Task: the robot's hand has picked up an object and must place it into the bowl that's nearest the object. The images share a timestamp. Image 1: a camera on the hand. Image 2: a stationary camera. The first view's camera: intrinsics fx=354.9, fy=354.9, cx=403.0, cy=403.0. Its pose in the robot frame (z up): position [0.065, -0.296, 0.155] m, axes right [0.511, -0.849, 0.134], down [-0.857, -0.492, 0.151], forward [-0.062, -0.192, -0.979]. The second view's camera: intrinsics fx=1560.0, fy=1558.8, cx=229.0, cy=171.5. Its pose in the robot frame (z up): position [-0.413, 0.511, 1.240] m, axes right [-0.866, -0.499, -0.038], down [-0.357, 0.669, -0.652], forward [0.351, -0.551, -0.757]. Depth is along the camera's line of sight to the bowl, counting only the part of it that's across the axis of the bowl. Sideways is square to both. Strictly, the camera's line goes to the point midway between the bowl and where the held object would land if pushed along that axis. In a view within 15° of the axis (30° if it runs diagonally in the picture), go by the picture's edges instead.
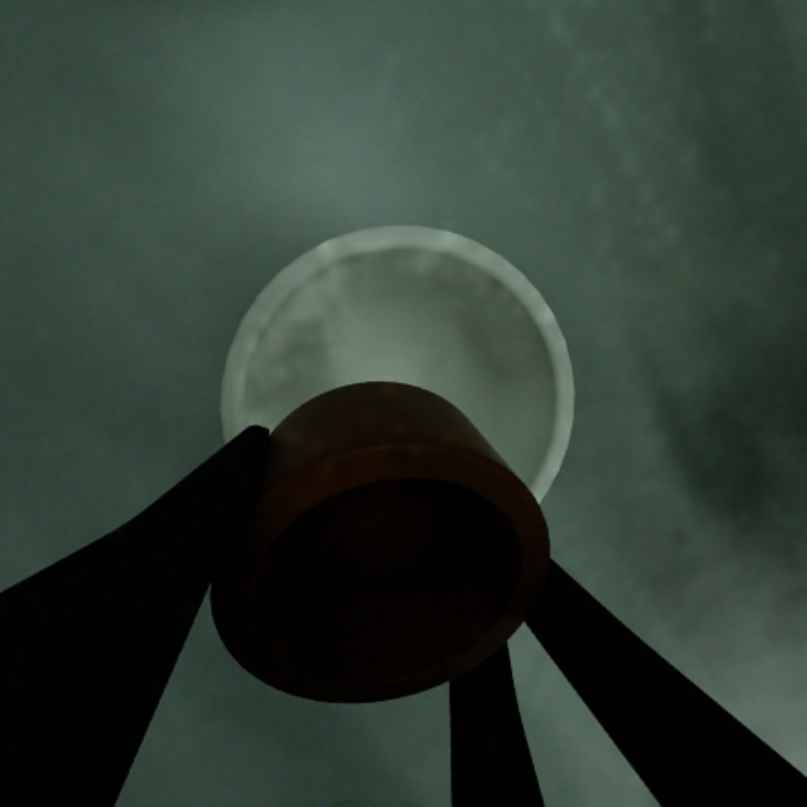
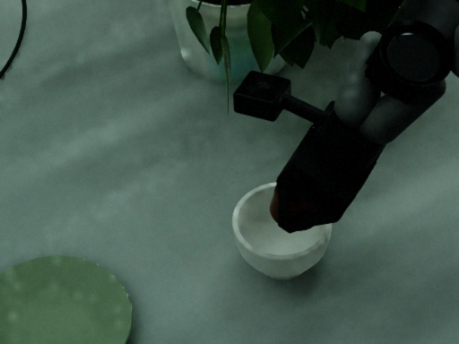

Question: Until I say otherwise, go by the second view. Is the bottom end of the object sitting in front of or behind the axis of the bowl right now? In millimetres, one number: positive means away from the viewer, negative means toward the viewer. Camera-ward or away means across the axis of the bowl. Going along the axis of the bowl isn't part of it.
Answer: -10

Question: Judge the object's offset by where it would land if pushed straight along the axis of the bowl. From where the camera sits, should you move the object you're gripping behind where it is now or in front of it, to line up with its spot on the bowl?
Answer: Behind

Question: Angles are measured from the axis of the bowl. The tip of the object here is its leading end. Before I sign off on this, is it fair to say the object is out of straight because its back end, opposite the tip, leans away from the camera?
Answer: Yes

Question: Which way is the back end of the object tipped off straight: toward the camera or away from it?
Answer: The back end is tipped away from the camera.

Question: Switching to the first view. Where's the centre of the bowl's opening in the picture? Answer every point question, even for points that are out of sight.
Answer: (409,415)

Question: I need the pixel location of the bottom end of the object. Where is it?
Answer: (375,488)

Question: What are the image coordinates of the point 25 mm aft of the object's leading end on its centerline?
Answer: (393,589)

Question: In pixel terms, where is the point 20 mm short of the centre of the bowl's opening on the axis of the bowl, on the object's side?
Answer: (423,432)

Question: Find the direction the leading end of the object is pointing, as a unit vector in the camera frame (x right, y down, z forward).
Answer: [-0.18, -0.36, 0.91]

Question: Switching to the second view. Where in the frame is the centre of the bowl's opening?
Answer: (282,219)

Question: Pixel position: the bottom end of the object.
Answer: (294,212)

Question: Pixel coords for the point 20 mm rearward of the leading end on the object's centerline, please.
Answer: (298,198)

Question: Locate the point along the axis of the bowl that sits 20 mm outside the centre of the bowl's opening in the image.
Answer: (281,206)

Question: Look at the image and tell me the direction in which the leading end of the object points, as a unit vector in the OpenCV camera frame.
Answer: [-0.18, 0.68, 0.71]

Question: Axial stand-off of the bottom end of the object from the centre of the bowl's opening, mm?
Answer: 22 mm

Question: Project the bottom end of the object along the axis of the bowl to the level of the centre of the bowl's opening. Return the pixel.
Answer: (294,227)

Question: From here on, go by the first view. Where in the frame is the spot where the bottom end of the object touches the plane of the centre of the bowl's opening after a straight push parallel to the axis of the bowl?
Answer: (370,456)

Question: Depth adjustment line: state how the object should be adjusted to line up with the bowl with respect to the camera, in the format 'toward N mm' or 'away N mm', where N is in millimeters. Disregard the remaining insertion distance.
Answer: toward 7 mm

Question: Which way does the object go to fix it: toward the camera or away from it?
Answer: Toward the camera, 7 mm.

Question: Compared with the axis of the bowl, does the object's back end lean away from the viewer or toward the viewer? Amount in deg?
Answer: away, 13°

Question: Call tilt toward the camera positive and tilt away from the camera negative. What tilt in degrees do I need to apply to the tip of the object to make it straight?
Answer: -13°
